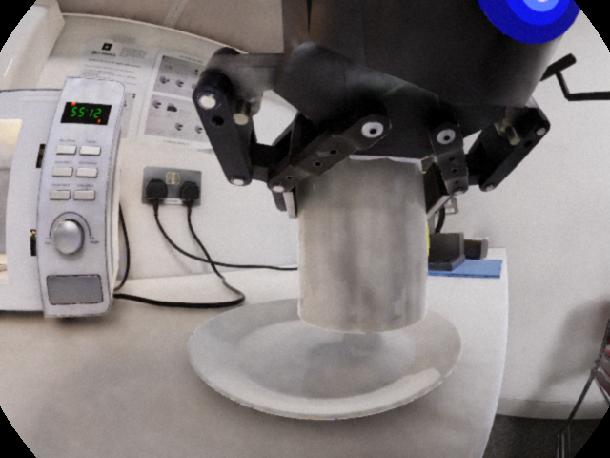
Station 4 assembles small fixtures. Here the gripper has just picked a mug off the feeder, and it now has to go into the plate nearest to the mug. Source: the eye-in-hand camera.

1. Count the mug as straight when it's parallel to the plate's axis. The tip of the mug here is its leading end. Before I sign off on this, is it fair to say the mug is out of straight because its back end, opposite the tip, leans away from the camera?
Yes
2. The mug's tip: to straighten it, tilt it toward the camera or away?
Away, by 3°.
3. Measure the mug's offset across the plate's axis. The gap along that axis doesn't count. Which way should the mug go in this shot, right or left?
It should go left.
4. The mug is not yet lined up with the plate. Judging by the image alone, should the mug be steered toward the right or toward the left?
Toward the left
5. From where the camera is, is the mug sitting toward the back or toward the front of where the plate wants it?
front
